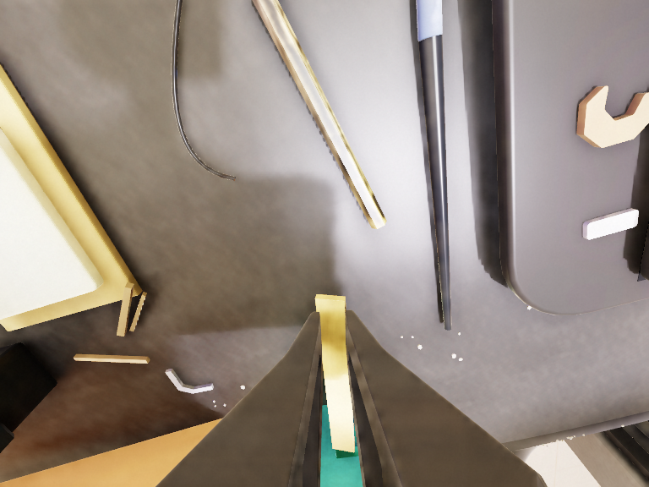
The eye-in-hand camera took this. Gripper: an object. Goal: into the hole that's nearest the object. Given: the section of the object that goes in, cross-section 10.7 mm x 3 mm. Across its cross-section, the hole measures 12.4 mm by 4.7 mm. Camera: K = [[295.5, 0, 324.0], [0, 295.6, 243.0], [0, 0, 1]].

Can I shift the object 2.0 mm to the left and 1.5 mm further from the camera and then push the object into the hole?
Not yet. That move goes the wrong way. Twist the object 14° anticlockwise, as seen from its rear end. Move the object 2.0 mm to the right and 1.5 mm further from the camera. Then push it straight in.
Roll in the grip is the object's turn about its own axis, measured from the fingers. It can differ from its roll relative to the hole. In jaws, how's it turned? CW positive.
+11°
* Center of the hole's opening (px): [348, 452]
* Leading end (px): [343, 447]
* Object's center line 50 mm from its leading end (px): [337, 372]
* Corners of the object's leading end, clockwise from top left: [333, 443], [354, 446], [354, 452], [332, 449]
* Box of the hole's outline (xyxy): [335, 445, 361, 458]
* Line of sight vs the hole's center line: 31°
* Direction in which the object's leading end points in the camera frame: [0.08, 0.91, 0.40]
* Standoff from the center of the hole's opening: 6.1 mm
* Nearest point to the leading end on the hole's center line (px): [347, 444]
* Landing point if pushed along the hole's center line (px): [344, 455]
